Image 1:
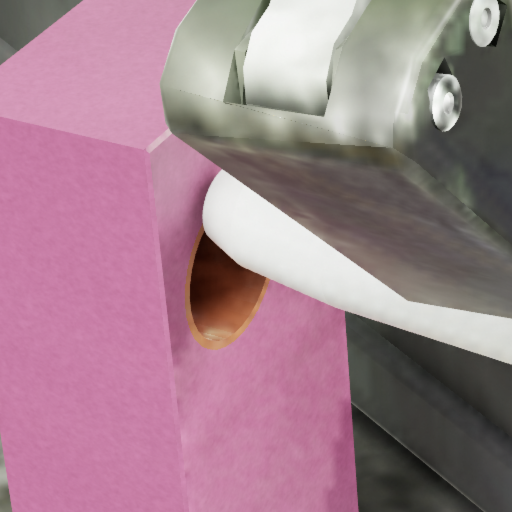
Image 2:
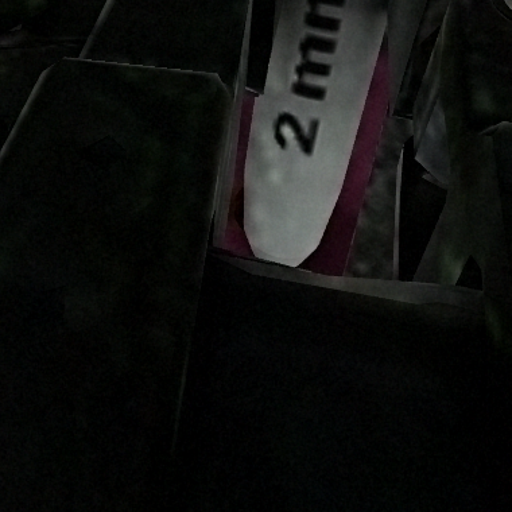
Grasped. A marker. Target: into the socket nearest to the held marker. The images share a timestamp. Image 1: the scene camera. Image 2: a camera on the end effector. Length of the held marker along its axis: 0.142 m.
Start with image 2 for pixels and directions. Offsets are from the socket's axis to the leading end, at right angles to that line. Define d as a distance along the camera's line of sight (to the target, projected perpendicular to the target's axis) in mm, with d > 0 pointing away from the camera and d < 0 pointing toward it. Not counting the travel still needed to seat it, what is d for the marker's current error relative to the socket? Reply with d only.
-12.3

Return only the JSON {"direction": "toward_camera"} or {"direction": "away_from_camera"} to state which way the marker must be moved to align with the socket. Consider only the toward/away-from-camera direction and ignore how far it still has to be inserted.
{"direction": "away_from_camera"}

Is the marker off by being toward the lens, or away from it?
Toward the lens, 12.3 mm.

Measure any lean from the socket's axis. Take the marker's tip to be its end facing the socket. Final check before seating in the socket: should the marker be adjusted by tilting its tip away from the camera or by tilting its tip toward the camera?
It should be adjusted by tilting its tip 3° away from the camera.

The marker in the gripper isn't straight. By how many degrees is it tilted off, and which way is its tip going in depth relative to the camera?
3°, tip toward the camera

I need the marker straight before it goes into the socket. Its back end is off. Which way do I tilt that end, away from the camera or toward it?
Toward the camera.
